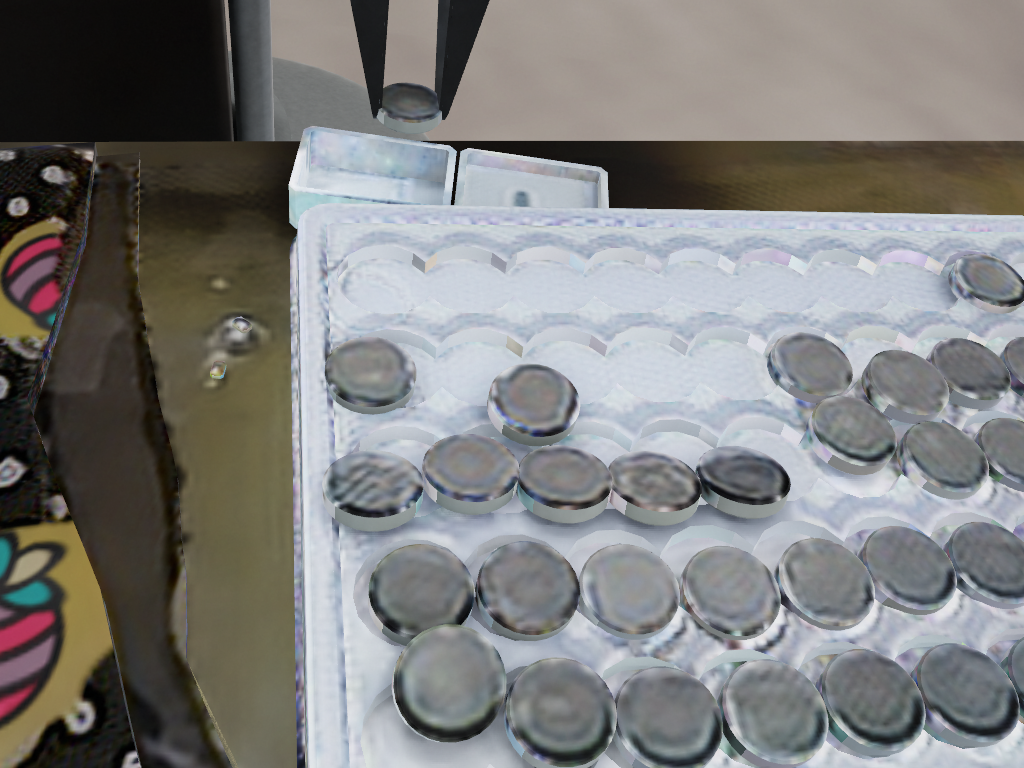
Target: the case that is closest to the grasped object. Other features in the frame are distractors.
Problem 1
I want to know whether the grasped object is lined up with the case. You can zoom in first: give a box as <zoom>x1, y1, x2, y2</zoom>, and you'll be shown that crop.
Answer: <zoom>210, 0, 570, 360</zoom>
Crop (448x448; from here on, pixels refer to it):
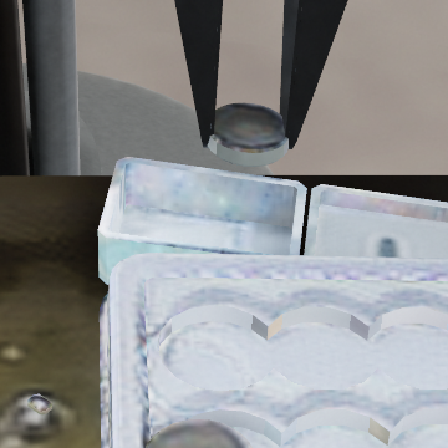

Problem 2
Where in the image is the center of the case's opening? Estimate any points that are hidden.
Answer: (206, 208)

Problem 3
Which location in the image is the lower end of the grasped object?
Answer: (246, 145)

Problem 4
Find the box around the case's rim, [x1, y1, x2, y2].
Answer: [107, 161, 298, 257]

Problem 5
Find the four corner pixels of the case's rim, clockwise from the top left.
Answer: (125, 161), (298, 186), (289, 257), (107, 231)

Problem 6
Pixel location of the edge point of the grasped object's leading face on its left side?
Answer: (204, 140)

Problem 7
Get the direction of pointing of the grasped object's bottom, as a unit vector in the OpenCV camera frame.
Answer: [-0.14, 0.65, 0.74]

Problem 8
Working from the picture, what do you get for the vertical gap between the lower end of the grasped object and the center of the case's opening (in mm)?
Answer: 9 mm

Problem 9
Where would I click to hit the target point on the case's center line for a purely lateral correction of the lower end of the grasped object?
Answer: (209, 157)

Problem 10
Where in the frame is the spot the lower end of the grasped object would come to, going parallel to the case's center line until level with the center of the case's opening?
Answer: (242, 196)

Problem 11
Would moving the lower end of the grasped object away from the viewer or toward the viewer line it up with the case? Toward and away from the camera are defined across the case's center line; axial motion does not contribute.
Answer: Toward

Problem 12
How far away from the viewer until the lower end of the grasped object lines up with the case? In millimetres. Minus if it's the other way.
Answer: -3

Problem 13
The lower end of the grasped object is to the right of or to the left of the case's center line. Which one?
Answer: Right

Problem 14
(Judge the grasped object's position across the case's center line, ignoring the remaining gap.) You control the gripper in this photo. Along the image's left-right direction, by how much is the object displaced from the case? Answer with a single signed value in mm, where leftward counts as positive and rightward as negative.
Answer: -5 mm
